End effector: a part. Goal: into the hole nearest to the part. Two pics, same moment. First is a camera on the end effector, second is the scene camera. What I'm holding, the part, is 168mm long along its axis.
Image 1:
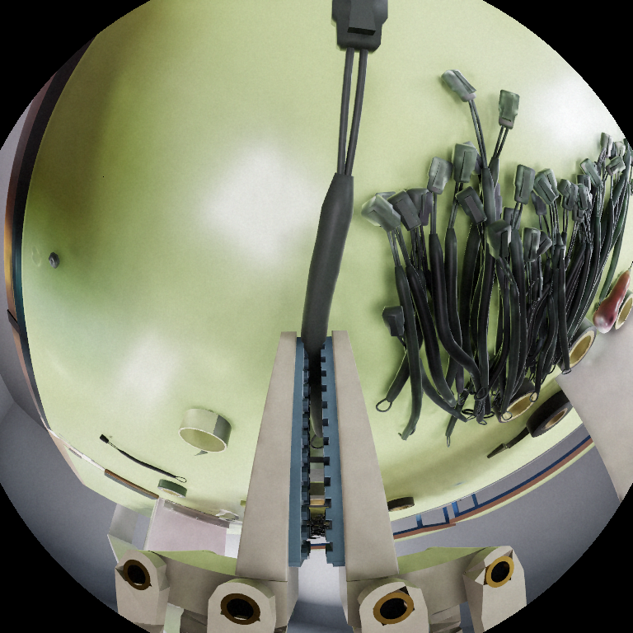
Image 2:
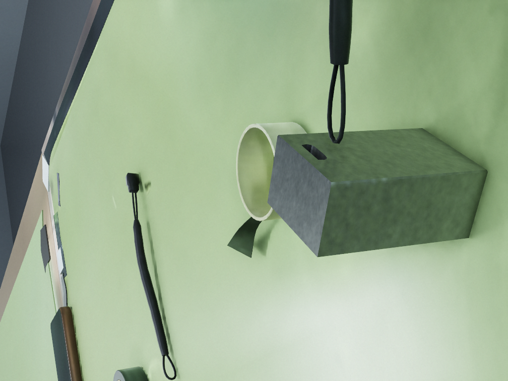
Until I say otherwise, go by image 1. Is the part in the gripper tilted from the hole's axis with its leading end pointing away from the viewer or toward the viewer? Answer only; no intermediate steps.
Away
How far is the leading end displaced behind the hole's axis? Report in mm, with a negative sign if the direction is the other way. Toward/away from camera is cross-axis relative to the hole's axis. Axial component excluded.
6.1
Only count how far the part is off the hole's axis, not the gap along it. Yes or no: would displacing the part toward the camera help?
Yes
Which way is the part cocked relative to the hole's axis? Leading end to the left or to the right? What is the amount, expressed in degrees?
0 deg
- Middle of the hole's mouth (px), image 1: (316, 459)
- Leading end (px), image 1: (317, 448)
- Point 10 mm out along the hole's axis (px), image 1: (317, 452)
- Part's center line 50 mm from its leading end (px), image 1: (321, 406)
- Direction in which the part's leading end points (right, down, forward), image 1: [-0.02, 0.76, 0.64]
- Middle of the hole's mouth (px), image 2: (315, 151)
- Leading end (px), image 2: (334, 143)
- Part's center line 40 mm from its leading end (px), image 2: (345, 9)
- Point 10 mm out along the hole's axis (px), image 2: (320, 120)
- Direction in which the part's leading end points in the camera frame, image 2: [-0.02, 0.89, 0.46]
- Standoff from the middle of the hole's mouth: 2.5 mm
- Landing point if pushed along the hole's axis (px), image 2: (333, 151)
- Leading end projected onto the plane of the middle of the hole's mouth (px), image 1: (317, 450)
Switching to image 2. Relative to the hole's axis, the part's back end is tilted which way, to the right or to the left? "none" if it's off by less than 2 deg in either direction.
Left
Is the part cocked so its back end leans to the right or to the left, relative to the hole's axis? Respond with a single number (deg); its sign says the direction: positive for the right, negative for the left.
-6
